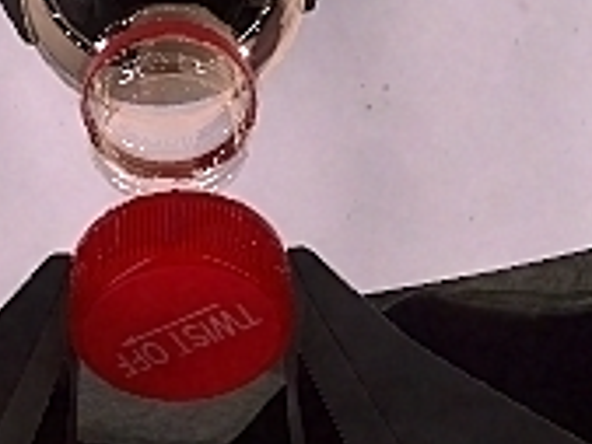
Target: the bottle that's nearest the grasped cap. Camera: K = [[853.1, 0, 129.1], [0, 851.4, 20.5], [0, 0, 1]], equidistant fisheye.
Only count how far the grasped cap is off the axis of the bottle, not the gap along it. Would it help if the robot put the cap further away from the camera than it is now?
No
